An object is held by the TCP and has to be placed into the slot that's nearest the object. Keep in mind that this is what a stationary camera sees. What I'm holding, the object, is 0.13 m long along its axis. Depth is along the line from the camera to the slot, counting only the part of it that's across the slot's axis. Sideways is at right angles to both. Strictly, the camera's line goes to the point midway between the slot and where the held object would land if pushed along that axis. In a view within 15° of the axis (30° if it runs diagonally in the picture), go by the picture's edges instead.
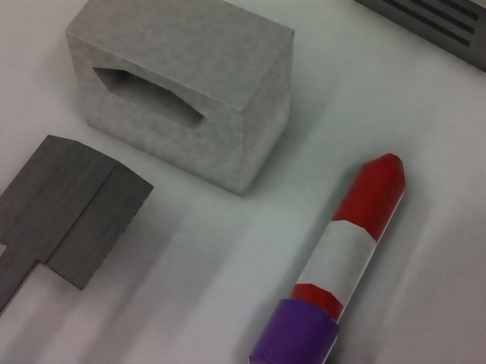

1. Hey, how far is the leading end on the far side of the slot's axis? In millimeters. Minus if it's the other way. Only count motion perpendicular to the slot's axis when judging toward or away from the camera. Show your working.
Leading end at (101, 162), slot at (149, 96)
Gap along the axis ≈ 22.1 mm
Pushed straight in, it lands at (139, 108)
Its miss has a component of 16.1 px farther from the camera
Scale that way ≈ 1.5 px/mm
Offset = 16.1 / 1.5 = 10.7 mm
Answer: 10.7

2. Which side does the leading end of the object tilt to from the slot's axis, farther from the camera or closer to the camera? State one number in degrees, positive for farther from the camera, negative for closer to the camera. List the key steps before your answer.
Leading end at (101, 162)
30 mm back along its center line: (43, 241)
If it were straight, that would be at (44, 241)
The difference has a component of 0.6 px farther from the camera
At about 1.07 px/mm, that's 0.6 / 1.07 = 0.6 mm
Its back end leans asin(0.6 / 30) = 1° that way, so its leading end points closer to the camera
Answer: -1

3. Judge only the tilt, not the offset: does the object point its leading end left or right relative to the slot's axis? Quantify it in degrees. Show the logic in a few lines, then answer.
Leading end at (101, 162)
30 mm back along its center line: (43, 241)
If it were straight, that would be at (44, 241)
The difference has a component of 1.1 px left
At about 3.52 px/mm, that's 1.1 / 3.52 = 0.3 mm
Its back end leans asin(0.3 / 30) = 1° that way, so its leading end points right
Answer: Right, 1 degree

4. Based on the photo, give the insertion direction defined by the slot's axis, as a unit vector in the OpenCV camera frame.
[0.47, -0.76, 0.45]

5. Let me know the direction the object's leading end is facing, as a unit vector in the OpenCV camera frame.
[0.49, -0.76, 0.43]

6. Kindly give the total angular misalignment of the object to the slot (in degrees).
1 degree
